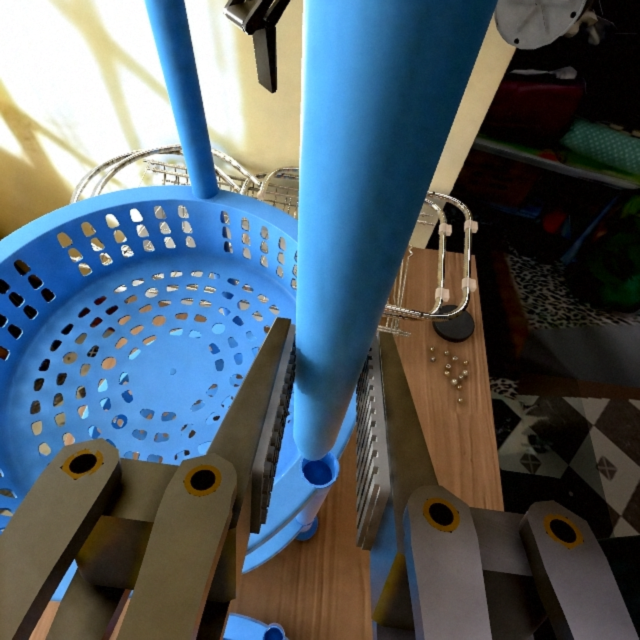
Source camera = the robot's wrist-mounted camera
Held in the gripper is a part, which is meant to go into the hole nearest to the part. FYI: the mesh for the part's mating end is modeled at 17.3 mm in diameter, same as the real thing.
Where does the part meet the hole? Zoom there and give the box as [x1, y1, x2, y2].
[250, 390, 360, 500]
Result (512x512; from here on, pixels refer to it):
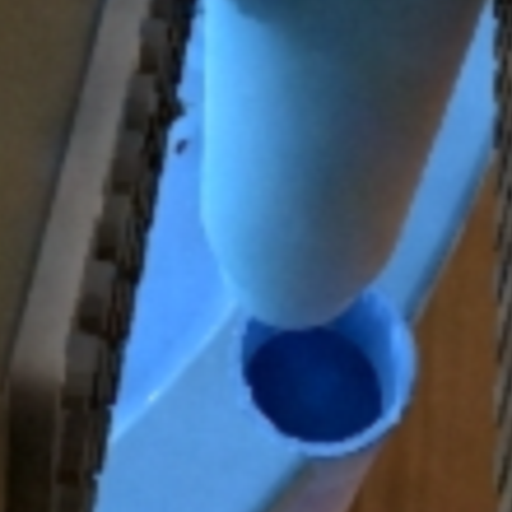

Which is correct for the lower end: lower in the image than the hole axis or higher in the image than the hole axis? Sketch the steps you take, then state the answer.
Lower end at (294, 252), hole at (323, 358)
Gap along the axis ≈ 22.3 mm
Pushed straight in, it lands at (284, 300)
Its miss has a component of 57.7 px toward the top of the picture
Scale that way ≈ 8.44 px/mm
Offset = 57.7 / 8.44 = 6.8 mm
So: higher

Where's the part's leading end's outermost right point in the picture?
(369, 253)

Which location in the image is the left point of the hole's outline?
(242, 357)

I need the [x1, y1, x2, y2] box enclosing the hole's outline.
[243, 277, 402, 443]

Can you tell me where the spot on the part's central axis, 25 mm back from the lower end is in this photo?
(306, 187)

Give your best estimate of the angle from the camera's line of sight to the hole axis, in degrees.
12

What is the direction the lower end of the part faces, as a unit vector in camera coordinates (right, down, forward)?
[-0.06, 0.53, 0.85]

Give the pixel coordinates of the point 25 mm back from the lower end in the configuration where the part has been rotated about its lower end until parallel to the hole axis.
(307, 188)

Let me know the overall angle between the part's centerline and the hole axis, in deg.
0
